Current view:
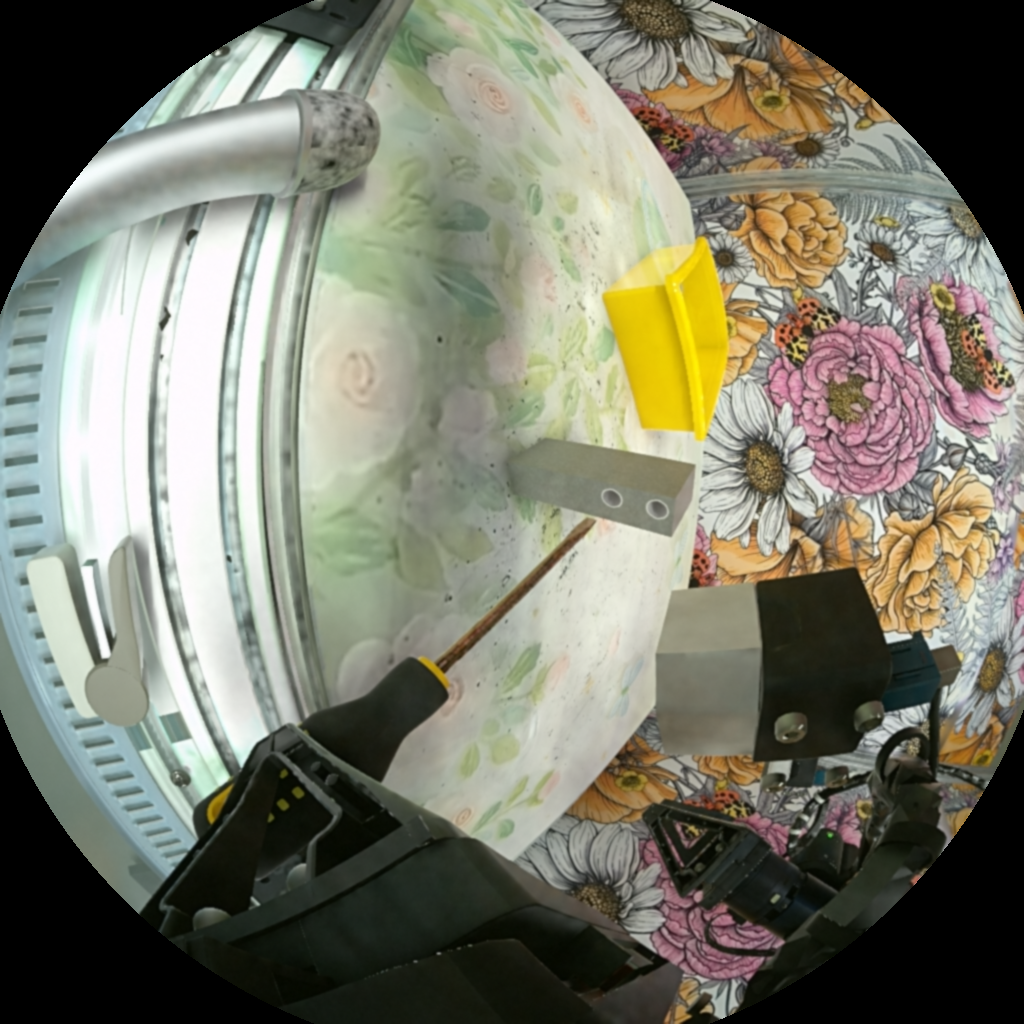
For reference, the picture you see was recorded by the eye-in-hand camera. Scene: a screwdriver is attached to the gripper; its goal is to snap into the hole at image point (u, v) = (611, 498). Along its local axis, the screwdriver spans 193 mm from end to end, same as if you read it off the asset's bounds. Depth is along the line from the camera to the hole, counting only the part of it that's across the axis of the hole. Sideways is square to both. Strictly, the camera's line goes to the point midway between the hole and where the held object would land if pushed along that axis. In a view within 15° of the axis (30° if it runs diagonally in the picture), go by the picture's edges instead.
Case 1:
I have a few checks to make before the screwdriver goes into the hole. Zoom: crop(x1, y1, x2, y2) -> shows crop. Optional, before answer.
crop(550, 440, 680, 570)
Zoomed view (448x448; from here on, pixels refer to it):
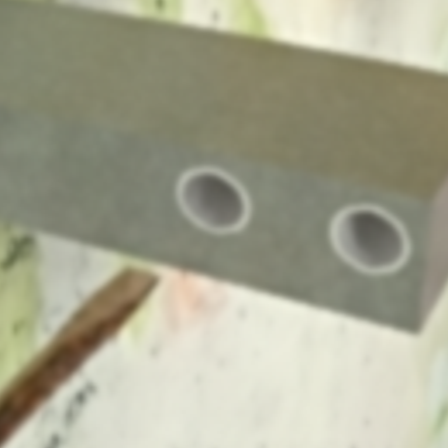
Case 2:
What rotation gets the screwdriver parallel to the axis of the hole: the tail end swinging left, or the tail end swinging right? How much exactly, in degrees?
1° right
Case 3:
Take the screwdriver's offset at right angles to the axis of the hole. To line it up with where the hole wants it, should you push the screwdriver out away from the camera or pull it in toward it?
Push out
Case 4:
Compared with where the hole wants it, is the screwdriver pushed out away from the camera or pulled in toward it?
Pulled in
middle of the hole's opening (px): [213, 200]
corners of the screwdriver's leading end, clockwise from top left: [126, 264], [161, 274], [161, 281], [126, 271]
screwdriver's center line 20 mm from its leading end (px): [65, 353]
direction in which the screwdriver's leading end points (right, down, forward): [0.62, -0.48, 0.62]
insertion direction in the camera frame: [0.61, -0.49, 0.62]
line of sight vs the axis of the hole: 39°
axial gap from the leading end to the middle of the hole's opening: 32.8 mm
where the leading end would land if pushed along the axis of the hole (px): [244, 164]
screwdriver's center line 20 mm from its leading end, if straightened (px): [66, 354]
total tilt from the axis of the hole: 1°
